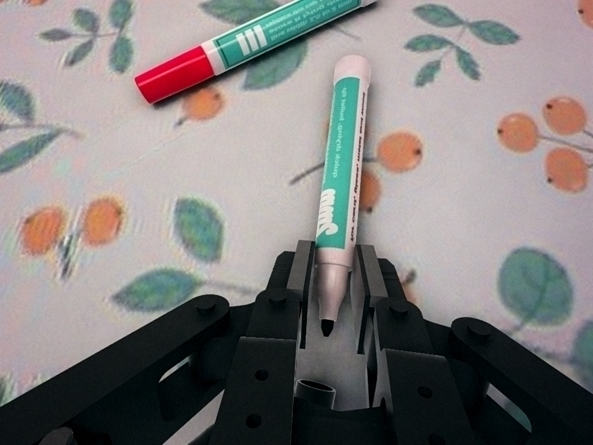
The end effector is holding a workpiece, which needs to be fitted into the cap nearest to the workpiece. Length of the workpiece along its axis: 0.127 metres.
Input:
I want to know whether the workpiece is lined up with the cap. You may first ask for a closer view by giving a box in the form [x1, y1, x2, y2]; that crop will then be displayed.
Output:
[240, 250, 420, 430]
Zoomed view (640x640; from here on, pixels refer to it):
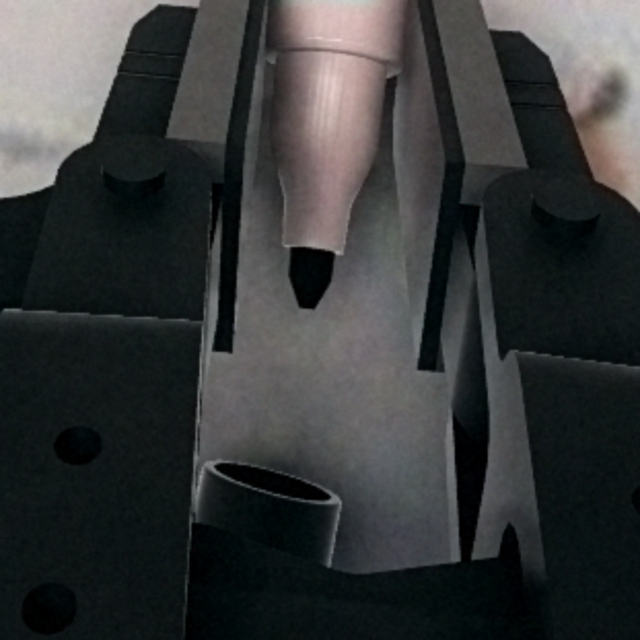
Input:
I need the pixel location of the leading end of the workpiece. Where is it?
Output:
(306, 308)
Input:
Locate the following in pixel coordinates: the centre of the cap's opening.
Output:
(272, 481)
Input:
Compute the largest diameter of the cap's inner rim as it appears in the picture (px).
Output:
120 px
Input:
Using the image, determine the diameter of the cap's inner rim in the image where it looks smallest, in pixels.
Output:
21 px
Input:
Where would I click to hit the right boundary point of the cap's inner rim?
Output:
(331, 497)
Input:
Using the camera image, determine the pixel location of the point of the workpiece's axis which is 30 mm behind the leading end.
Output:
(334, 30)
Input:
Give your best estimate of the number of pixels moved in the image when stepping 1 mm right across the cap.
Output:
9.4
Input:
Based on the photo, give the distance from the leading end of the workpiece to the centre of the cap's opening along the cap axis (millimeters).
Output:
18.4 mm
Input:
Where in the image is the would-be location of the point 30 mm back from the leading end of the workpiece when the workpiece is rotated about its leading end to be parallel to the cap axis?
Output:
(362, 31)
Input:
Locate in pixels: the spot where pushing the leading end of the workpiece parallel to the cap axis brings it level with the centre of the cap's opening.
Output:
(269, 497)
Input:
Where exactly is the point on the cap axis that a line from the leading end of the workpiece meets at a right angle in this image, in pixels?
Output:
(307, 306)
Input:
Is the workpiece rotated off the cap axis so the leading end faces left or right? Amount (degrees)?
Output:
right, 6 degrees
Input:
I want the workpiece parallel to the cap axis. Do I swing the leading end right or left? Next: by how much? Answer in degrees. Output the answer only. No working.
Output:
left, 6 degrees
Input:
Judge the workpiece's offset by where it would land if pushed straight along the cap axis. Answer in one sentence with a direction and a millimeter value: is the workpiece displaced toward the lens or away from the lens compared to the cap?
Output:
It is displaced 9.0 mm toward the lens.
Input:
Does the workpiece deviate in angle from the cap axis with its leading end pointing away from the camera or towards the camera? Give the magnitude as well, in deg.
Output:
towards, 3 degrees
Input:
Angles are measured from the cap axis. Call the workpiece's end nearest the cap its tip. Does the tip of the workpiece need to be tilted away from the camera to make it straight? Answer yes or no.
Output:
yes
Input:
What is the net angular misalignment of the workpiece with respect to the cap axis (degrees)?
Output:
7 degrees
